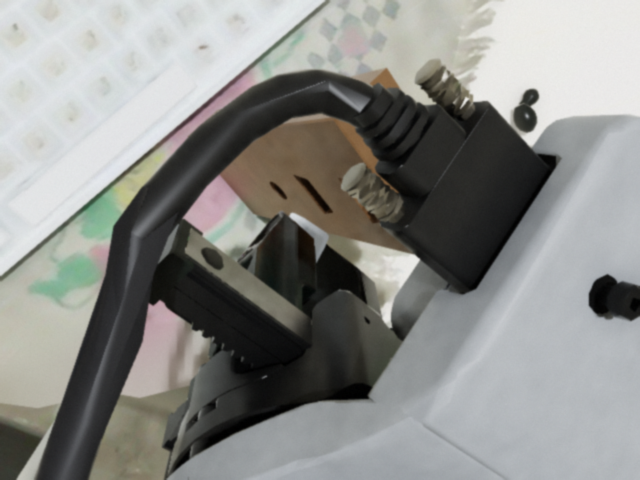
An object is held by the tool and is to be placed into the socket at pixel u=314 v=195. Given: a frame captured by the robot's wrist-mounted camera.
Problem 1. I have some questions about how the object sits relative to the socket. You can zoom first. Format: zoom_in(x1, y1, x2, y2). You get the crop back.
zoom_in(240, 110, 390, 260)
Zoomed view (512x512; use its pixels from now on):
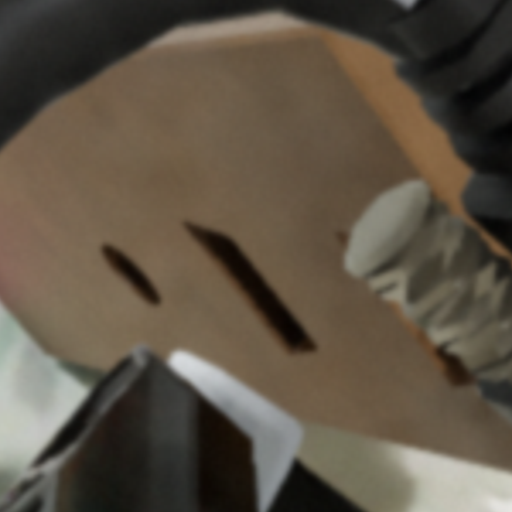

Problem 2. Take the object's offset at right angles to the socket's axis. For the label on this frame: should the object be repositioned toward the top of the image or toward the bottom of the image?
Top

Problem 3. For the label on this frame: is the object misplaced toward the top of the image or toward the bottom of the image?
Bottom

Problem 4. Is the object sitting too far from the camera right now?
No

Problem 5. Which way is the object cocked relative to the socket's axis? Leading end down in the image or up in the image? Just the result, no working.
up
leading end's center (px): (250, 385)
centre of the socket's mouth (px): (254, 291)
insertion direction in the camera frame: [0.68, -0.69, 0.24]
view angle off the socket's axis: 73.4°
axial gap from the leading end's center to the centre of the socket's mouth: 11 mm
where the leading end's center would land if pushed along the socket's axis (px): (324, 311)
